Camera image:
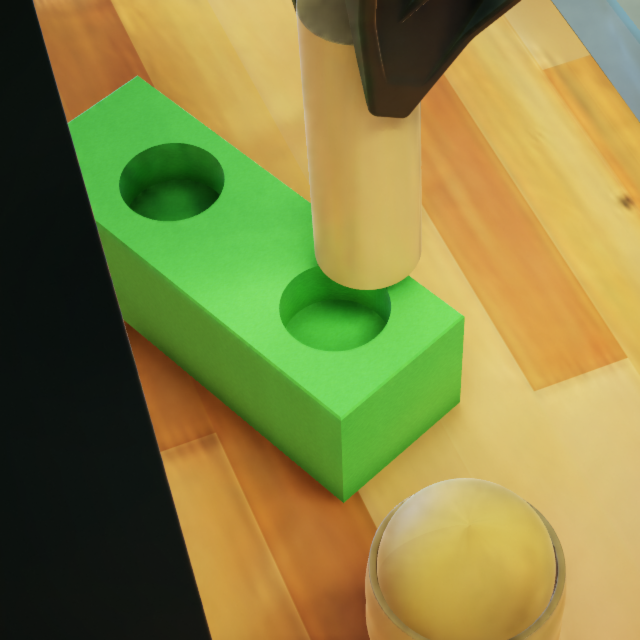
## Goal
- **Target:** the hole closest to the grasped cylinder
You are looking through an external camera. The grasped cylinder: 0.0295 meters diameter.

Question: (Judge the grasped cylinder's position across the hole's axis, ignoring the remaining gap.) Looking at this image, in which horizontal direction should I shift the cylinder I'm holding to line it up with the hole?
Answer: To the left.

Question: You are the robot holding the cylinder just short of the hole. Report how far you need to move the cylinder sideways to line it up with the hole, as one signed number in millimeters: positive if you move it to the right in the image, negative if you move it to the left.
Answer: -9.4 mm

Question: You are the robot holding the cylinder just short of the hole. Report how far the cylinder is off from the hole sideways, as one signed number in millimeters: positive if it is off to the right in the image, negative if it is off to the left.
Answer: +9.4 mm

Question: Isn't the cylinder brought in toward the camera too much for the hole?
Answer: No

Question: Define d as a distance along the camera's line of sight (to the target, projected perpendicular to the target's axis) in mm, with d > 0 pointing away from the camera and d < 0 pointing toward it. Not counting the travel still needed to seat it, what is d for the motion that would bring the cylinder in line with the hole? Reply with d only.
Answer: -18.2

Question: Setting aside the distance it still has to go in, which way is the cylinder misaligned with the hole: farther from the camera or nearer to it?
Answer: Farther
